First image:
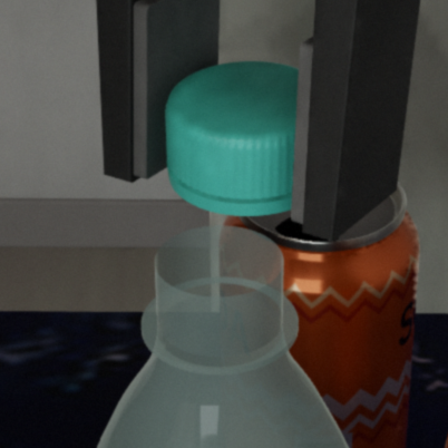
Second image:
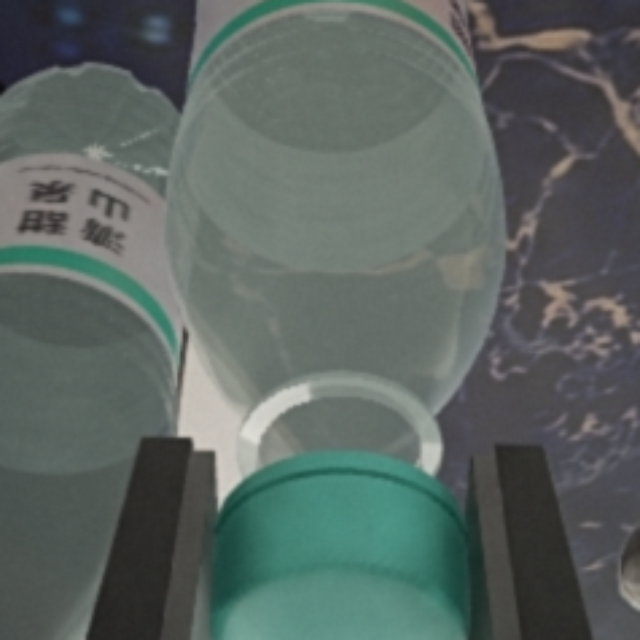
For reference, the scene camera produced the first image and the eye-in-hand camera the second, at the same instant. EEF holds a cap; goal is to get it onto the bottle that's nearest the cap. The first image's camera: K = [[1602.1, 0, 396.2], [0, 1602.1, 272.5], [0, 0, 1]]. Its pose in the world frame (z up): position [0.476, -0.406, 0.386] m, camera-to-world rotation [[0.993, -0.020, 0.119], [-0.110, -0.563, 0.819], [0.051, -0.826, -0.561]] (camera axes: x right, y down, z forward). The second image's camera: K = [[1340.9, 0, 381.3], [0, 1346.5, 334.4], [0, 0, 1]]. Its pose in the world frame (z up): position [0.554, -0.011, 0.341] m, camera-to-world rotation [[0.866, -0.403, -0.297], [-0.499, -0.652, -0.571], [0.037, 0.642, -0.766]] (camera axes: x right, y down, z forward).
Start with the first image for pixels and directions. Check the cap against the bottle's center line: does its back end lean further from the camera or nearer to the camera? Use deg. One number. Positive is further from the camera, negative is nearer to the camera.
-2

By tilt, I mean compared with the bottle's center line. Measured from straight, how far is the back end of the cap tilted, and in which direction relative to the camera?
2°, toward the camera

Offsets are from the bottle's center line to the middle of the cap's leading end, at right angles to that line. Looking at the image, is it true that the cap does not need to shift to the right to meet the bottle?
Yes

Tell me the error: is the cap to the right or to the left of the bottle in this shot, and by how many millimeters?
To the right, 7 millimeters

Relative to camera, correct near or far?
Near
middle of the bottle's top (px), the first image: [220, 319]
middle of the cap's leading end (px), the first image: [251, 170]
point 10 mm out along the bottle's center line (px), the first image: [219, 278]
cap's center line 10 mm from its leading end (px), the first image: [249, 127]
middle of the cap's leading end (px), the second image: [340, 535]
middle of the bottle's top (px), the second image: [339, 457]
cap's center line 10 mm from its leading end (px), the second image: [340, 598]
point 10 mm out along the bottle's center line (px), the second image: [340, 504]
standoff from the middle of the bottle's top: 0.028 m
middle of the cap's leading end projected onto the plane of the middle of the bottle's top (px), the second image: [338, 391]
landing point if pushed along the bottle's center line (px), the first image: [251, 285]
